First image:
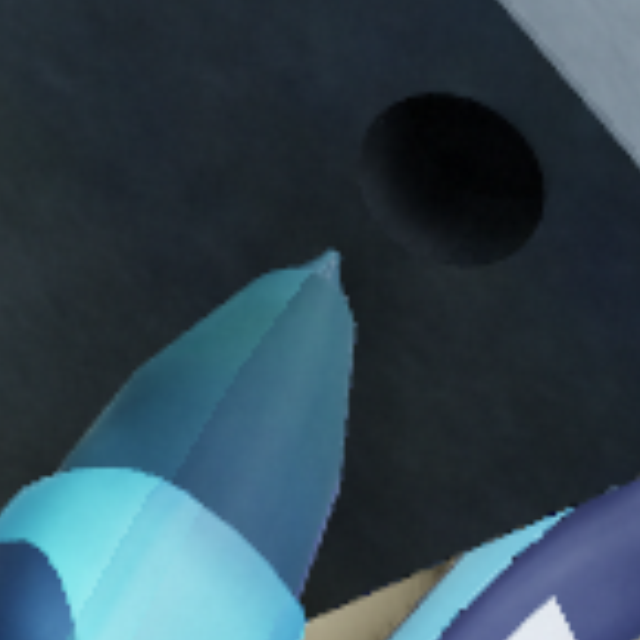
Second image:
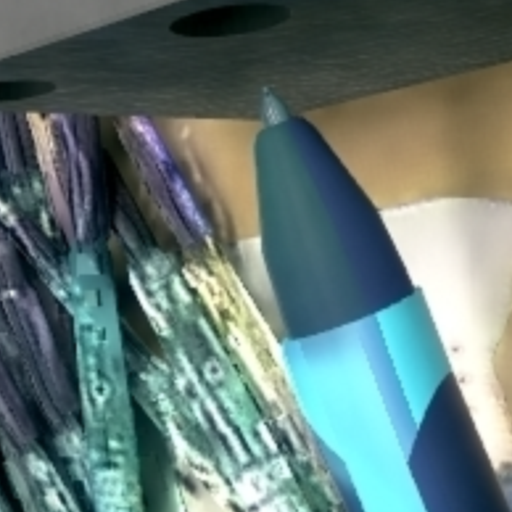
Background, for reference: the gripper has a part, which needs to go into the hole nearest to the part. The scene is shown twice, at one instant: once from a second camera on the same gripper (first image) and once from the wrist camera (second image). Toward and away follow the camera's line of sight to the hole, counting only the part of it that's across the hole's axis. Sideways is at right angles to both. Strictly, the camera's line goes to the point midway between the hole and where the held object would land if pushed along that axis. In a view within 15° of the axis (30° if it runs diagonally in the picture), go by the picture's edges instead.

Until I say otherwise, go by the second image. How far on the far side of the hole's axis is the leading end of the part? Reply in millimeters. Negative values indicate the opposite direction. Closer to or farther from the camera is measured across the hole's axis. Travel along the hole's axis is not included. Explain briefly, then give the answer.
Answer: The second image: leading end at (265,87), hole at (231,21)
The first image: leading end at (333,256), hole at (448,183)
Let g be the gap along the axis, d the offset away from the second image's camera, and s the offset to the right in the second image
s ≈ 2.6 mm
In the second image it looks 8.6 mm out along the axis: 0.97 g + 0.23 d = 8.6
In the first image it looks -3.4 mm across the axis (right is positive): -0.76 d + 0.65 s = -3.4
Solving: g = 7.3 mm, d = 6.7 mm
Answer: 6.7
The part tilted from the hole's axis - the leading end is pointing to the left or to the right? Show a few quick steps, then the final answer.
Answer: Leading end at (265,87)
50 mm back along its center line: (395,443)
If it were straight, that would be at (334,462)
The difference has a component of 63.4 px to the right
At about 7.49 px/mm, that's 63.4 / 7.49 = 8.5 mm
Its tail end leans asin(8.5 / 50) = 10° that way, so its leading end points to the left
Answer: Left
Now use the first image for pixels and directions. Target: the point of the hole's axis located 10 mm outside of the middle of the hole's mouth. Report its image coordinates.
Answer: (397,248)
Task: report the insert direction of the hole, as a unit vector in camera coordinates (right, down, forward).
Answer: [0.52, -0.54, 0.66]
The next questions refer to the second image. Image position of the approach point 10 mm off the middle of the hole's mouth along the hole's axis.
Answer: (247,104)
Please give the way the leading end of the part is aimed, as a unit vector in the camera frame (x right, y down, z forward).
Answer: [-0.33, -0.94, -0.11]
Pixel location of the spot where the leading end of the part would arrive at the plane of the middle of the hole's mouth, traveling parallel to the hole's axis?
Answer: (254,31)
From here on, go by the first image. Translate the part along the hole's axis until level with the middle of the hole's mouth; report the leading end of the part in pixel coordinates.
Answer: (371,210)
